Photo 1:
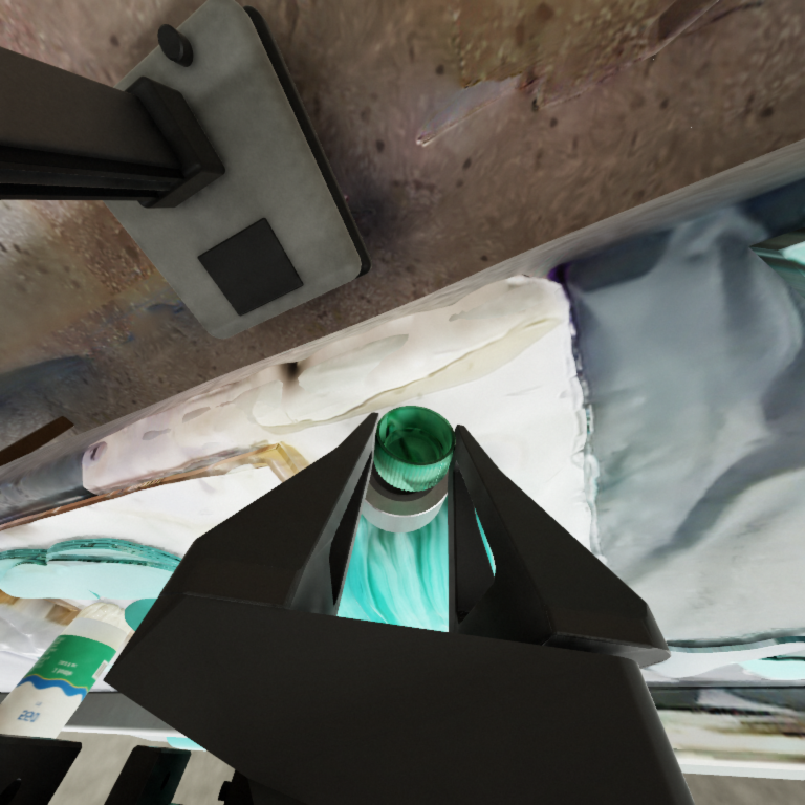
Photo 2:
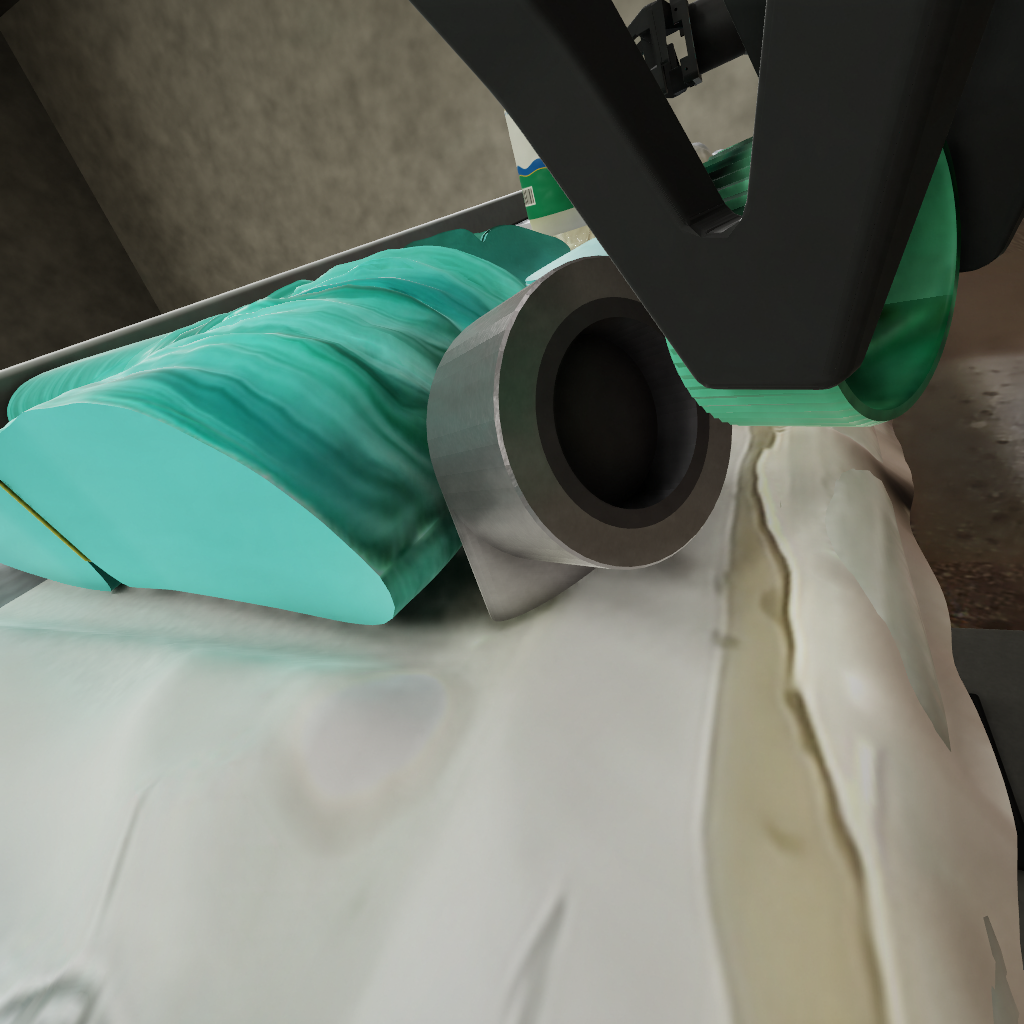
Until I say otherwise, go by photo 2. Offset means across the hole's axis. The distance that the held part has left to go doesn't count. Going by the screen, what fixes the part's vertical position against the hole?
Bring it lower
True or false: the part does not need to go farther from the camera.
False
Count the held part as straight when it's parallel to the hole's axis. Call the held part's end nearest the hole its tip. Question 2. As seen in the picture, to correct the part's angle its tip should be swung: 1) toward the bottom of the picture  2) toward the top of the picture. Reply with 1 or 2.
1
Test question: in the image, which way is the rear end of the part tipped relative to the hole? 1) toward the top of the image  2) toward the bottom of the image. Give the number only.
2
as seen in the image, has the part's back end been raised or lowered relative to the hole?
it's been lowered.
